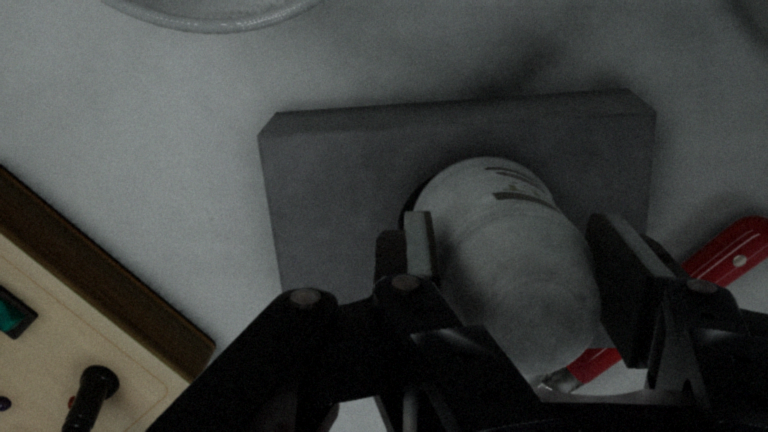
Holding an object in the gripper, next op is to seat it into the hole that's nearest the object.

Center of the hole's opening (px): (472, 236)
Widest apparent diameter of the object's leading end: 148 px
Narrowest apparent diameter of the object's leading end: 140 px
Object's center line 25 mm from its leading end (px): (497, 253)
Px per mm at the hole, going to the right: 3.2
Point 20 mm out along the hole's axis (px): (476, 265)
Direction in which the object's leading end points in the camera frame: [-0.01, -0.25, 0.97]
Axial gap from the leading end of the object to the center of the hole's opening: 4.4 mm
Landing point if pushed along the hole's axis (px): (482, 223)
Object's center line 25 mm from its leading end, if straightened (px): (490, 267)

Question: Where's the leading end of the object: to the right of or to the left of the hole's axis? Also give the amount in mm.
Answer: 3.8 mm right

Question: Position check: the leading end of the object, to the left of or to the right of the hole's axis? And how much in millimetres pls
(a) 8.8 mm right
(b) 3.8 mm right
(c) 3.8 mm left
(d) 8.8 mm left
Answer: b

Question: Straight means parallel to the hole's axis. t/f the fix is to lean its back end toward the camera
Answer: false

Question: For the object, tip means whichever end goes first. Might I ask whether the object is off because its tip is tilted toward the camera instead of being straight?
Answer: No

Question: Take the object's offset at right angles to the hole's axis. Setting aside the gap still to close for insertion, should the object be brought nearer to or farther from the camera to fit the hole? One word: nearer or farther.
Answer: farther

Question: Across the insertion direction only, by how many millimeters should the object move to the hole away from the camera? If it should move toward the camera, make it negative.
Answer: +4.0 mm

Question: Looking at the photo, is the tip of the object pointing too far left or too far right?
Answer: It's pointing too far left.

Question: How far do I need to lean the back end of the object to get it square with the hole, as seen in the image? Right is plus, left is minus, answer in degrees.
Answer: -6°
